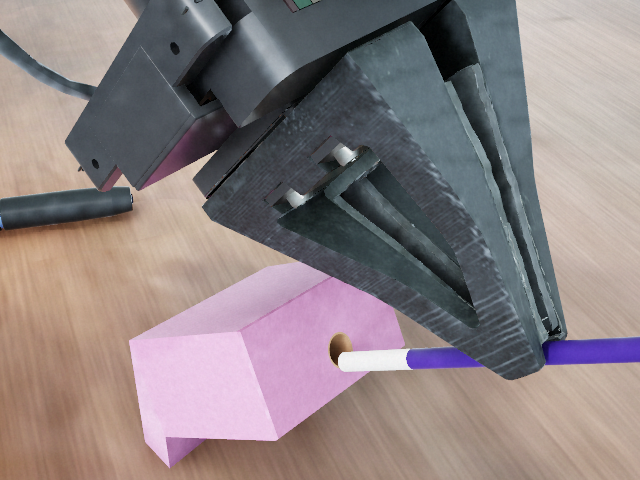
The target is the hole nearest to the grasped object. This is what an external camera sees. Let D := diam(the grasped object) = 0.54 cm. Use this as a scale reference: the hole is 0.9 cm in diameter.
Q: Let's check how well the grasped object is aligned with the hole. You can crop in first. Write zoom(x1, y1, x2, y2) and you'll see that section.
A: zoom(300, 300, 420, 420)
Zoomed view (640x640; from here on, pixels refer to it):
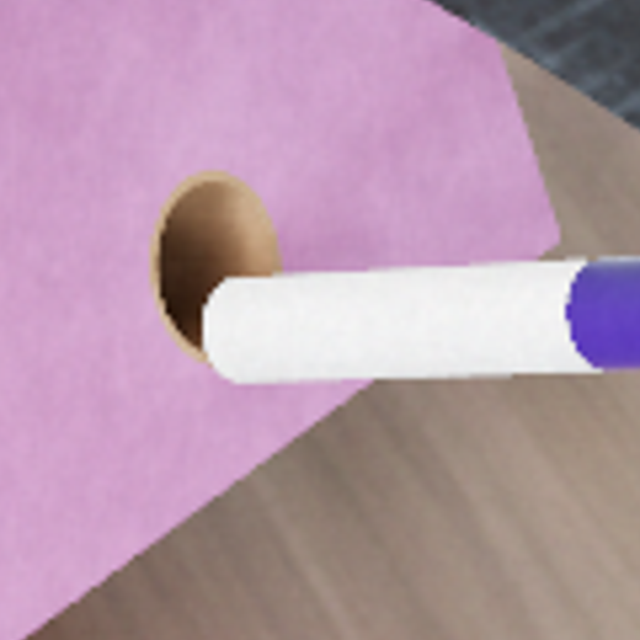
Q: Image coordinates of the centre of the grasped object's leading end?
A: (241, 330)
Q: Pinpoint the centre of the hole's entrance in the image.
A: (216, 267)
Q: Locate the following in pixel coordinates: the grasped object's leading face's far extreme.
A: (279, 328)
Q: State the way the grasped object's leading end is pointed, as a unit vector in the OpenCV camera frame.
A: [-0.65, 0.12, 0.75]
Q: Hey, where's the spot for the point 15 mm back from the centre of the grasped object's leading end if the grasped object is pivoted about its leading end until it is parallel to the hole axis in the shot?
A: (462, 320)
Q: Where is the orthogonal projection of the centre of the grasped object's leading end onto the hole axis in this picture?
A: (230, 267)
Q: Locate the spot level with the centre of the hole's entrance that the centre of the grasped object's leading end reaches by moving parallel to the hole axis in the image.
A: (227, 330)
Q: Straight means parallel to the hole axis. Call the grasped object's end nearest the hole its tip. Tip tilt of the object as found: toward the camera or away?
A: As found, the tip is tilted 5° away from the camera.
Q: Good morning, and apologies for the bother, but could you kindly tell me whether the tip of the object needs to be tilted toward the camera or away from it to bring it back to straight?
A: Toward
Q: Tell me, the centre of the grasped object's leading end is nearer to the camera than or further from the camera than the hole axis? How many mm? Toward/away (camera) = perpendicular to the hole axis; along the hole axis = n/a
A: 0.6 mm further
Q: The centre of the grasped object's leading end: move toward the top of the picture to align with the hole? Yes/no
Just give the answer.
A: yes
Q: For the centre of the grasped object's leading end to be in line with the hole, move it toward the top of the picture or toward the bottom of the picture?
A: up
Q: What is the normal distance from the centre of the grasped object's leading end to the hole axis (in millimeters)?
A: 3.3
